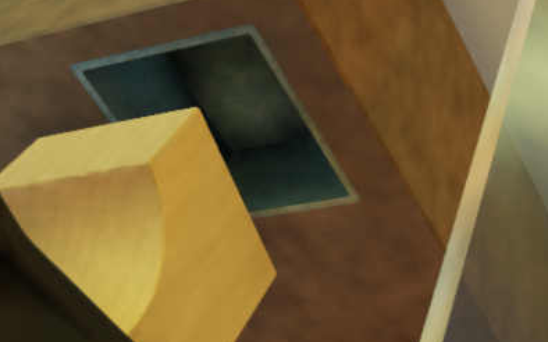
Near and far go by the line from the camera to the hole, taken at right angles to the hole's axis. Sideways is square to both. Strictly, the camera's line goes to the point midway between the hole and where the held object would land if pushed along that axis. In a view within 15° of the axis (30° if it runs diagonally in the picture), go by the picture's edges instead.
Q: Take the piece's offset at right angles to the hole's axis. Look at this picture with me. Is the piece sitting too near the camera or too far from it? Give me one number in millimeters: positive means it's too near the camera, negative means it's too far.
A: -4 mm

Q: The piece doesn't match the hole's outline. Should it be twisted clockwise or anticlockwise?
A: anticlockwise

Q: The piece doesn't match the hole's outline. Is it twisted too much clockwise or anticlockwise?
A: clockwise

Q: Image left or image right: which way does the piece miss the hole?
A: Image left

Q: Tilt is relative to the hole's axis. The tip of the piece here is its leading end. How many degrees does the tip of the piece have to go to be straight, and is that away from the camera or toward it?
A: 9°, toward the camera

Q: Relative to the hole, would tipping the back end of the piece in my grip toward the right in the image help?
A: Yes

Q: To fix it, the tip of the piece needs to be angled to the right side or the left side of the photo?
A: It needs to be angled to the left side.

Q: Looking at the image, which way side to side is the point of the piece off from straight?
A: Right
